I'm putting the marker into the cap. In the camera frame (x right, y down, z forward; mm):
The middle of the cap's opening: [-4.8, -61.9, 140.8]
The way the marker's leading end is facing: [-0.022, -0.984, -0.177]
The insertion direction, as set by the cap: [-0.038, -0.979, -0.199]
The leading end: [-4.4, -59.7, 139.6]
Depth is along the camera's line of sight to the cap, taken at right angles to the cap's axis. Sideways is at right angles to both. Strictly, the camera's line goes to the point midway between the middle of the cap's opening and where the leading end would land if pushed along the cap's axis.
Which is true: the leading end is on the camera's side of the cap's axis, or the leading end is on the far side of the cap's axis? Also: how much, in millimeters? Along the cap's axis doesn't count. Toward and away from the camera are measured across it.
Camera's side, 1.6 mm
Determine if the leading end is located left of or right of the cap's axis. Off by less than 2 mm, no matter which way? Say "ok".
ok
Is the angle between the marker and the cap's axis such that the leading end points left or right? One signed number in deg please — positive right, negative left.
1
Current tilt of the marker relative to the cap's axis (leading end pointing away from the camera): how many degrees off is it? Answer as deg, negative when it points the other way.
1
